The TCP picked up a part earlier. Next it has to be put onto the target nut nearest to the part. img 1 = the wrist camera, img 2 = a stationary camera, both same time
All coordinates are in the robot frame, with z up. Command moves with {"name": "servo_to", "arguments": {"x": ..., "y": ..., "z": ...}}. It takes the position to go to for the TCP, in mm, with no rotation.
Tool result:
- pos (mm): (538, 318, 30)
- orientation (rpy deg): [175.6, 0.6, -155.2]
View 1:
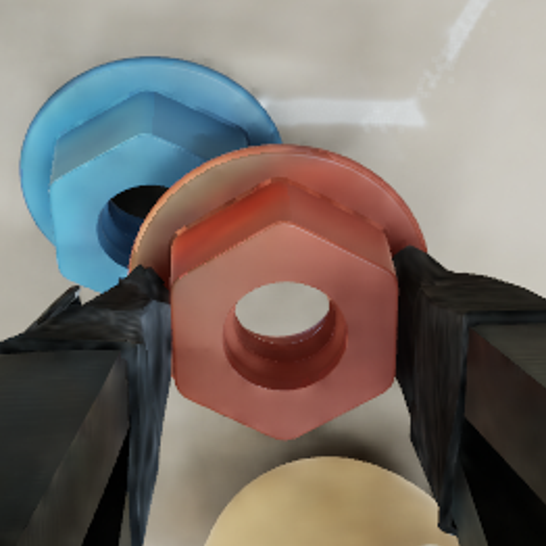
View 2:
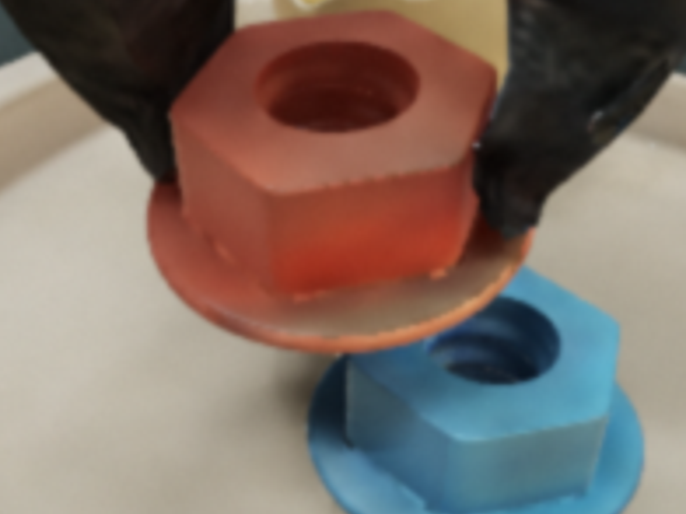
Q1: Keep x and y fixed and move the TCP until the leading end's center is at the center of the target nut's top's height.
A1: {"name": "servo_to", "arguments": {"x": 538, "y": 318, "z": 20}}
